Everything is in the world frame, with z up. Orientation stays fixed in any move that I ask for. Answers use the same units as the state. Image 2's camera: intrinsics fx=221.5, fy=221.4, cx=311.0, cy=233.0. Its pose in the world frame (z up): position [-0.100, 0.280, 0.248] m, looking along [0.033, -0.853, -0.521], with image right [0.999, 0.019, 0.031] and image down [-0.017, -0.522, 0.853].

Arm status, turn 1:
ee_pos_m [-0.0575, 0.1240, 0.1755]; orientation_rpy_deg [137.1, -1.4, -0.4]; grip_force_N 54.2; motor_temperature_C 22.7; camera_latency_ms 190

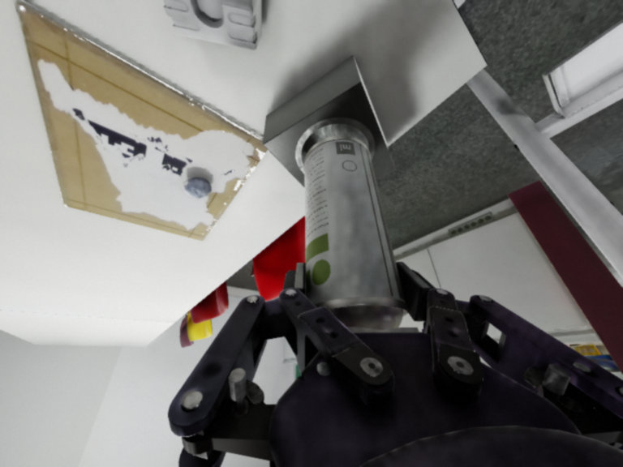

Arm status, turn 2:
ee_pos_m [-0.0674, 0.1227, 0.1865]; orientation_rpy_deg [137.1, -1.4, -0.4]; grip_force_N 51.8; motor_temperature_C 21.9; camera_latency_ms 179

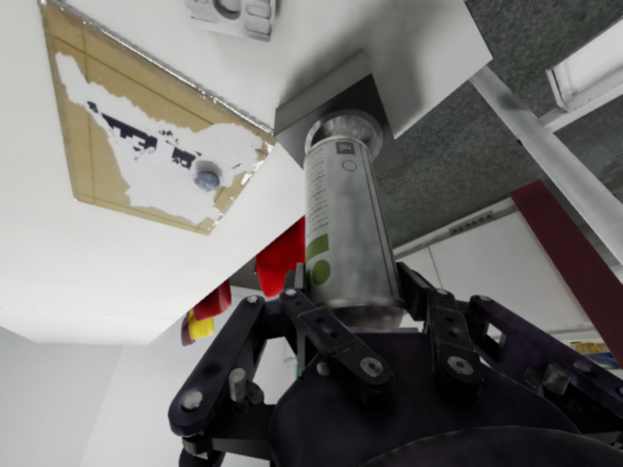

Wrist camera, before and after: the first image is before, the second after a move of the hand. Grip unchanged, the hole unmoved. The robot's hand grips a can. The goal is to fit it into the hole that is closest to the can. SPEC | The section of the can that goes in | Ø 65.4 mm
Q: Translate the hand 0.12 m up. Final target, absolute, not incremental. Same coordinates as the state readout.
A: [-0.0674, 0.1227, 0.3065]
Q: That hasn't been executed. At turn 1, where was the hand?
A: [-0.0575, 0.1240, 0.1755]
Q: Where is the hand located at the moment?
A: [-0.0674, 0.1227, 0.1865]
